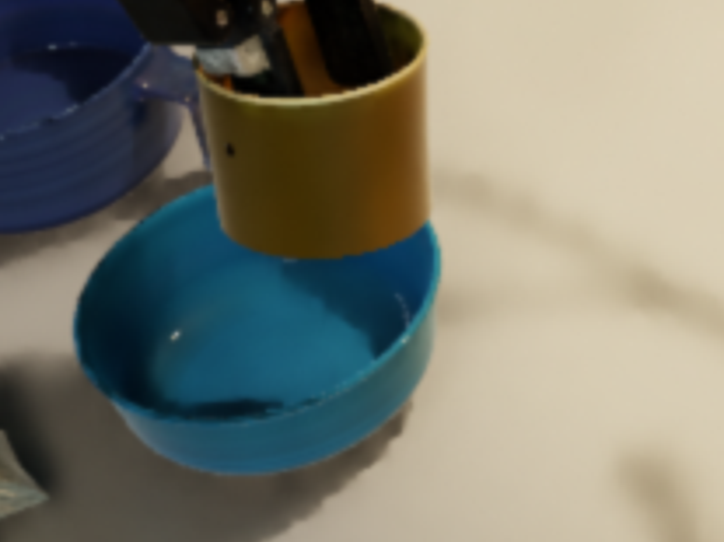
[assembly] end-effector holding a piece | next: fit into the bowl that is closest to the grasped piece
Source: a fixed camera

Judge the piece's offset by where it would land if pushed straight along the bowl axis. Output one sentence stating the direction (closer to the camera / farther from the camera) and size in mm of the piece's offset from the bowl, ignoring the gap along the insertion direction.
The piece is 24.3 mm closer to the camera.
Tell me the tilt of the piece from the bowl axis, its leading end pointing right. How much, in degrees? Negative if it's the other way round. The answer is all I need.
-9.8
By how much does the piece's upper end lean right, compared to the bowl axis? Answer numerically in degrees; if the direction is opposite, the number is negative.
9.8
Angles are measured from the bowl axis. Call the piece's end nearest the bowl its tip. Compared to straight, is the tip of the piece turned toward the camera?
Yes
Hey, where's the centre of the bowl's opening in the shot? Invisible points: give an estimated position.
x=255, y=291
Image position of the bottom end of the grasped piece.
x=326, y=212
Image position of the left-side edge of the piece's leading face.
x=220, y=228
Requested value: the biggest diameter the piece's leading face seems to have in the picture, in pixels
214 px
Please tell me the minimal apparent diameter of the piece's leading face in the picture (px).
98 px
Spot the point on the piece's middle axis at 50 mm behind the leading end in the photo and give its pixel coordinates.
x=310, y=64
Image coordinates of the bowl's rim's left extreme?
x=81, y=346
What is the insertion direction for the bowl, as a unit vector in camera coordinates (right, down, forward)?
[0.22, 0.77, 0.60]
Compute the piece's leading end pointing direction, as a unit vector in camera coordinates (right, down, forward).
[0.09, 0.90, 0.43]
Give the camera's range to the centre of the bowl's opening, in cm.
184.1 cm
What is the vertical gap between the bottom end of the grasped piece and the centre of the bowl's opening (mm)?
41.2 mm
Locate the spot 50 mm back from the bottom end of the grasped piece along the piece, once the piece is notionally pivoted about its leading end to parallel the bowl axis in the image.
x=287, y=87
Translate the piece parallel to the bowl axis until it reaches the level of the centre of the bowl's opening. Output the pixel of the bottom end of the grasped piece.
x=357, y=311
